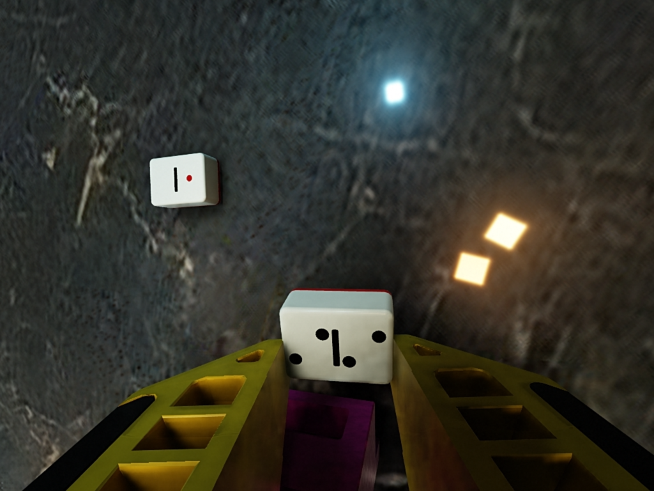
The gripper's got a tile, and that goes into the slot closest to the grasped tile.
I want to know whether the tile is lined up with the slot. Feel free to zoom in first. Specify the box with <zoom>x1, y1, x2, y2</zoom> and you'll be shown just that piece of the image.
<zoom>150, 91, 550, 491</zoom>
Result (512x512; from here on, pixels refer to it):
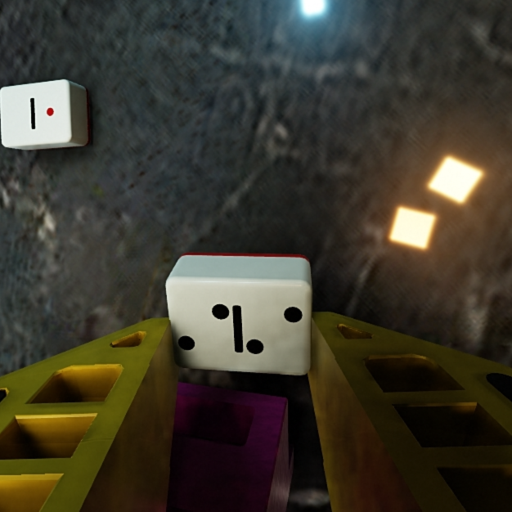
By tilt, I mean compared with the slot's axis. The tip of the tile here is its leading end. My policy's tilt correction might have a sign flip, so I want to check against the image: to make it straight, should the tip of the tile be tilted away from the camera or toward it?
The tip should be tilted toward the camera.
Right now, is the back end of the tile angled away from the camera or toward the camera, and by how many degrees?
Toward the camera, 4.8 degrees
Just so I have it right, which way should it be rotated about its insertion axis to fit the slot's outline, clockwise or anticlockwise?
Clockwise
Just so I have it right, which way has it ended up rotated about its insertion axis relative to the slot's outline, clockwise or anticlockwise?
Anticlockwise
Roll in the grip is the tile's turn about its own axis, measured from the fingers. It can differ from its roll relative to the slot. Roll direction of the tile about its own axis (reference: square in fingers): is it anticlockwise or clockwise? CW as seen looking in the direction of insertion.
Clockwise
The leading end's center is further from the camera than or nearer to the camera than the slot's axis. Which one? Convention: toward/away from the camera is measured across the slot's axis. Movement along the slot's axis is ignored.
Nearer
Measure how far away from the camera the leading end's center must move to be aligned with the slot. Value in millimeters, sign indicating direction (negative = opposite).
14.2
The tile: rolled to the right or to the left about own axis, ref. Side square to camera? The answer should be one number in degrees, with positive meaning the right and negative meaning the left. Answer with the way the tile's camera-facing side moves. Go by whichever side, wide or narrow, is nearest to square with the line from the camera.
-8.2
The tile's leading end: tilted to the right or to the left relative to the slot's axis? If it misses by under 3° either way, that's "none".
none
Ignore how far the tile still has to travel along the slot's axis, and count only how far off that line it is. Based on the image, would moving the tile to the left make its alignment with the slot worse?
No
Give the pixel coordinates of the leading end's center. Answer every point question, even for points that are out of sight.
(243, 353)
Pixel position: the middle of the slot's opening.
(196, 416)
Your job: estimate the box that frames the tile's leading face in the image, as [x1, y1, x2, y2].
[173, 332, 310, 378]
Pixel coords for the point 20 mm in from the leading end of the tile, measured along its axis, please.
(240, 272)
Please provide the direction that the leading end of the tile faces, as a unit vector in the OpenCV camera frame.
[0.05, 0.95, 0.30]
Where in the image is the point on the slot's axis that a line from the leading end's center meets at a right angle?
(190, 324)
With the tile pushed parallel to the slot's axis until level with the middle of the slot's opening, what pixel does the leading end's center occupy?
(247, 456)
